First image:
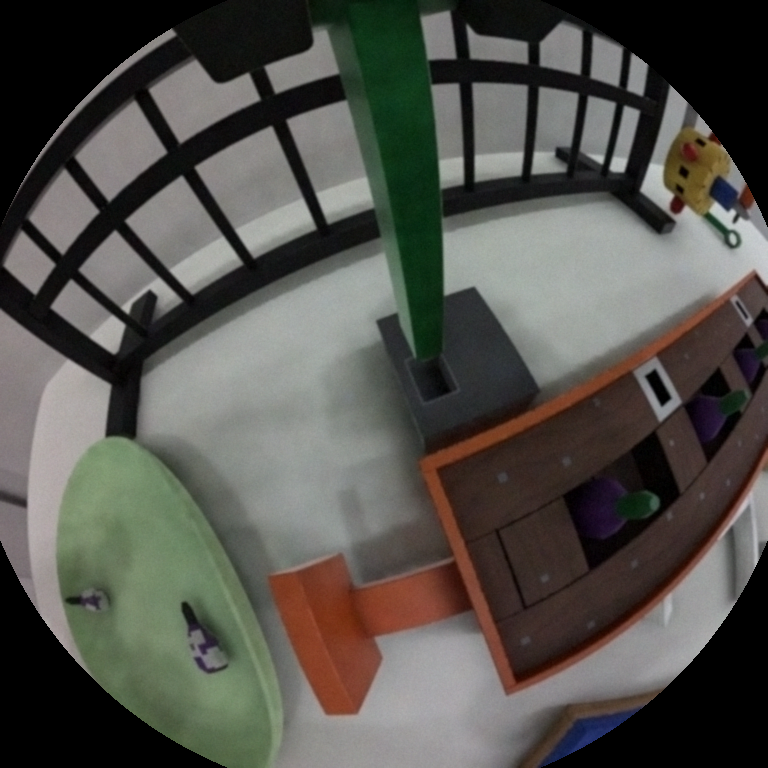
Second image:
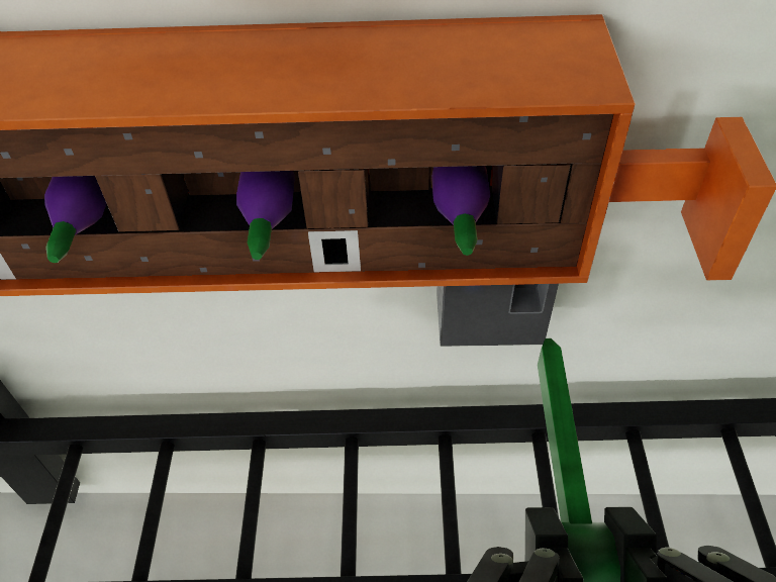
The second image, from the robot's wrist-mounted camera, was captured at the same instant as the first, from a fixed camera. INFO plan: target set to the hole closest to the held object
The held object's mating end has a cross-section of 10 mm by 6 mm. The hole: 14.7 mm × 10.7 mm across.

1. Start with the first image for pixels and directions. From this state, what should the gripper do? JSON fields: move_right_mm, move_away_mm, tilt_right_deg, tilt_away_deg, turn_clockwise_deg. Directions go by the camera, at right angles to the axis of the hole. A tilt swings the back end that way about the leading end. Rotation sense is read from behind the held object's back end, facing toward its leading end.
{"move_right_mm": 1.6, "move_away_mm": 3.7, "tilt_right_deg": 0, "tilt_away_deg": -1, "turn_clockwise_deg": 0}
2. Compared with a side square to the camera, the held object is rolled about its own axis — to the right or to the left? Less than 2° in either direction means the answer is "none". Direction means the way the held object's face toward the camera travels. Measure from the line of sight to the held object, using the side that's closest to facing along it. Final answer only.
Right
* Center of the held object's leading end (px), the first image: [422, 350]
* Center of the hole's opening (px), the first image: [431, 375]
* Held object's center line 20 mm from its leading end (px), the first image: [416, 288]
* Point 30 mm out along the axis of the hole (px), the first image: [426, 311]
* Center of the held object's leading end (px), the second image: [546, 343]
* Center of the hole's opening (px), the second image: [528, 298]
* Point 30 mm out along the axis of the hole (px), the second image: [540, 373]
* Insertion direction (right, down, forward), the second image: [-0.01, -0.76, 0.65]
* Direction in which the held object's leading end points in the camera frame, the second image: [0.00, -0.77, 0.64]
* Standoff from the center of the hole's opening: 20.9 mm
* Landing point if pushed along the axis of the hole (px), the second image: [537, 292]
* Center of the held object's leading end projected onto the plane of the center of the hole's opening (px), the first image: [426, 387]
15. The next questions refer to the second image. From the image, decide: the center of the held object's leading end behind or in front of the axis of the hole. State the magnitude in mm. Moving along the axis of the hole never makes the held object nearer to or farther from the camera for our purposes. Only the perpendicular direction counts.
2.3 mm in front
